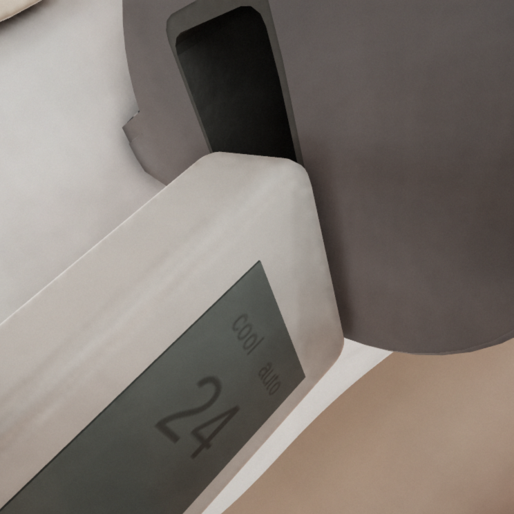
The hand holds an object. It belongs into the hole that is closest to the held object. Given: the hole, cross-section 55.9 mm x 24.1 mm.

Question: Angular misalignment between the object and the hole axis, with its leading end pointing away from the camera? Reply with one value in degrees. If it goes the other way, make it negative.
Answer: 1
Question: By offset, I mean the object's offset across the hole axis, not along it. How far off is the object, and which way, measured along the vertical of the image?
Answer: 17.3 mm toward the bottom
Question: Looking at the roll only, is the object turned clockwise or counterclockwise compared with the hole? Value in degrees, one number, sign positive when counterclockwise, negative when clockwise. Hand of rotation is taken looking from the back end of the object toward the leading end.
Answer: -2
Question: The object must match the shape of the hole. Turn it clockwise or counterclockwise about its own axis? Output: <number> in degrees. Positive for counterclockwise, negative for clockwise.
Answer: 2
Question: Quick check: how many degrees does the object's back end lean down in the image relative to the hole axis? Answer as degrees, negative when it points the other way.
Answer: 4
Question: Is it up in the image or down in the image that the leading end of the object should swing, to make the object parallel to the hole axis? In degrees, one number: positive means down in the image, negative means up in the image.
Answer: 4
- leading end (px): [293, 255]
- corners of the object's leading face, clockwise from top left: [222, 147], [313, 154], [350, 343], [282, 306]
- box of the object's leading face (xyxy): [222, 147, 350, 343]
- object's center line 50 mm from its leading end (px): [97, 448]
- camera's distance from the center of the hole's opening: 7.1 cm
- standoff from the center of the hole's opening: 4.7 mm
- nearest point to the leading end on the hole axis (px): [237, 188]
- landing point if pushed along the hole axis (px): [309, 241]
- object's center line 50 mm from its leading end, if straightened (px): [83, 428]
